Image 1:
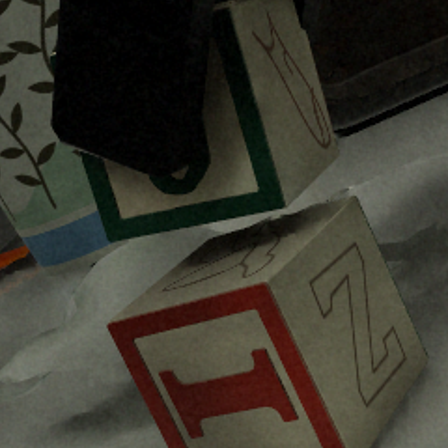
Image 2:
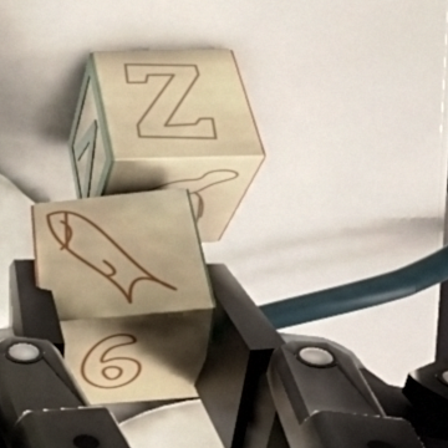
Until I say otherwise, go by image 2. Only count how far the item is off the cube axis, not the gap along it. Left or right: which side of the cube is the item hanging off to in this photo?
left

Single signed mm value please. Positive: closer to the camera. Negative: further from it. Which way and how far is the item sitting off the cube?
-1

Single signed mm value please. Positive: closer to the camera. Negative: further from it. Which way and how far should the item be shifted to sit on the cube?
1

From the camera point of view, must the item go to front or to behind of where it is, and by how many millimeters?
To front, 1 mm

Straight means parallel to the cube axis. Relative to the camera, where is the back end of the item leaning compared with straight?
Toward the camera

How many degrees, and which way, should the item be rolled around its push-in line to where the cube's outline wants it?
11.1° clockwise.

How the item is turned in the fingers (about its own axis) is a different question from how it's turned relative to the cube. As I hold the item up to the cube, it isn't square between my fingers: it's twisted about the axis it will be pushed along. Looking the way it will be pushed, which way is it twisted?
Counterclockwise
